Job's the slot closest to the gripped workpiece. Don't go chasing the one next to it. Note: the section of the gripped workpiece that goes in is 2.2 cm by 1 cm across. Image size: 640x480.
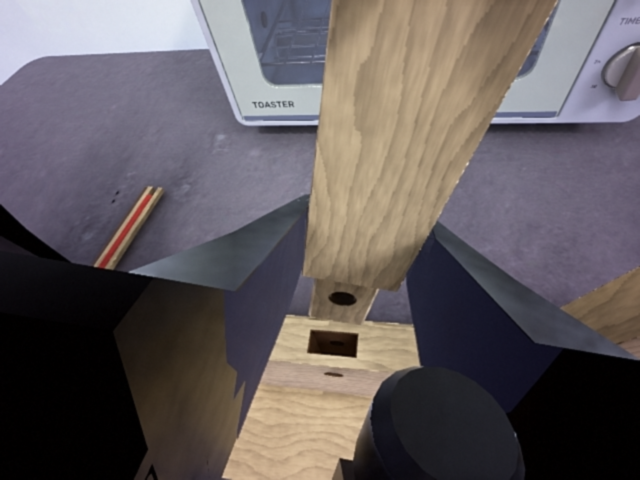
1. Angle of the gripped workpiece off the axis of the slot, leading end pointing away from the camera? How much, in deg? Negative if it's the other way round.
-1
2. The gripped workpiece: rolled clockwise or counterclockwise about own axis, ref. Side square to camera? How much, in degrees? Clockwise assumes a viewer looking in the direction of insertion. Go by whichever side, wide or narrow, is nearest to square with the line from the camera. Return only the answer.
9 degrees counterclockwise
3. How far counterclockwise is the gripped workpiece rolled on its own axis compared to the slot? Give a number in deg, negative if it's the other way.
0
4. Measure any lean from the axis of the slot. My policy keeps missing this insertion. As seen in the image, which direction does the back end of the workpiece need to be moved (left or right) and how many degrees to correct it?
Left, 14 degrees
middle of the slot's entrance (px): [332, 343]
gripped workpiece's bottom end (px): [336, 310]
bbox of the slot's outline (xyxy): [307, 329, 357, 357]
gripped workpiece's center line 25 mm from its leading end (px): [346, 278]
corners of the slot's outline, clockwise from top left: [311, 329], [357, 333], [355, 357], [307, 352]
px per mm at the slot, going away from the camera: 2.0
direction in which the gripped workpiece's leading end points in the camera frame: [-0.10, 0.61, 0.79]
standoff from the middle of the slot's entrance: 35 mm
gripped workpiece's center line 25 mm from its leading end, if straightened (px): [330, 282]
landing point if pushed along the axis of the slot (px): [343, 338]
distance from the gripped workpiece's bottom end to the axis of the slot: 5 mm
